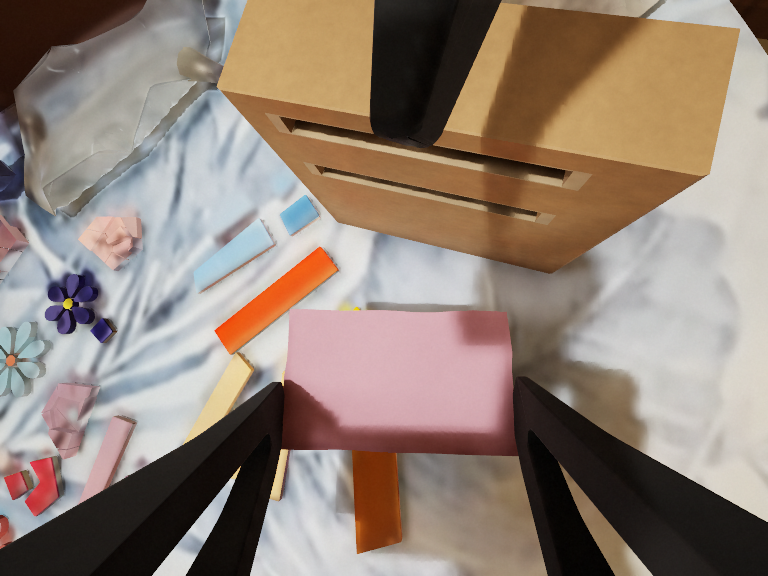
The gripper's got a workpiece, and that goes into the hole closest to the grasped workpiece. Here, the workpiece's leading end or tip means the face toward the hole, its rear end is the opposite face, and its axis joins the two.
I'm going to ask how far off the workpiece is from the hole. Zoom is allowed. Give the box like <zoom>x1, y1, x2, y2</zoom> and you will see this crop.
<zoom>210, 100, 650, 540</zoom>
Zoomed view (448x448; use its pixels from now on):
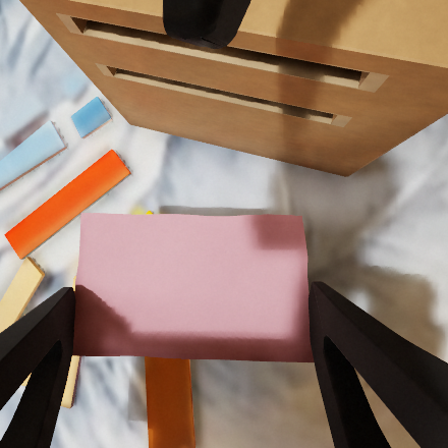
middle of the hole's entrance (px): (215, 94)
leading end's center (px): (190, 213)
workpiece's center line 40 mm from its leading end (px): (189, 349)
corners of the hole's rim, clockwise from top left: (105, 65), (337, 114), (330, 124), (114, 76)
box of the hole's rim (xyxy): [105, 65, 337, 124]
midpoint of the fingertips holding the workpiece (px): (190, 300)
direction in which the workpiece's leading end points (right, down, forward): [0.01, -0.98, 0.18]
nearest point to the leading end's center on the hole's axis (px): (181, 211)
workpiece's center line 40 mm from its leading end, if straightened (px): (153, 340)
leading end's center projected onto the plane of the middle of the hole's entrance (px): (223, 96)
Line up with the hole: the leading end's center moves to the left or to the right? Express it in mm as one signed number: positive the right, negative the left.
-2.8
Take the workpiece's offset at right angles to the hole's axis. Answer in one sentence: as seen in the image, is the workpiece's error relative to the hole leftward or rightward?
Its error is rightward.
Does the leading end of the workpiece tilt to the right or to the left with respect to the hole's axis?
left
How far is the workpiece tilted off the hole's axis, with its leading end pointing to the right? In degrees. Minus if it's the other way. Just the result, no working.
-16
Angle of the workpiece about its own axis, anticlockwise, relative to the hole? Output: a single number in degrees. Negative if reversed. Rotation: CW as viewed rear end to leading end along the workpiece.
-6
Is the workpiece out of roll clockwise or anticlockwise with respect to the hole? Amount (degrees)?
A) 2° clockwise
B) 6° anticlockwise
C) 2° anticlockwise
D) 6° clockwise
D
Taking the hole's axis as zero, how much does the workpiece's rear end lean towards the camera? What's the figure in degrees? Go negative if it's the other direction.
5
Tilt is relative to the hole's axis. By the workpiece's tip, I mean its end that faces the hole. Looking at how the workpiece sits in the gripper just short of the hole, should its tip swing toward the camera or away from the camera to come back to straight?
Its tip should swing 5° toward the camera.
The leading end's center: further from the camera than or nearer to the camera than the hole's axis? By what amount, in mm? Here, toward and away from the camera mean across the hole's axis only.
nearer, 0.2 mm
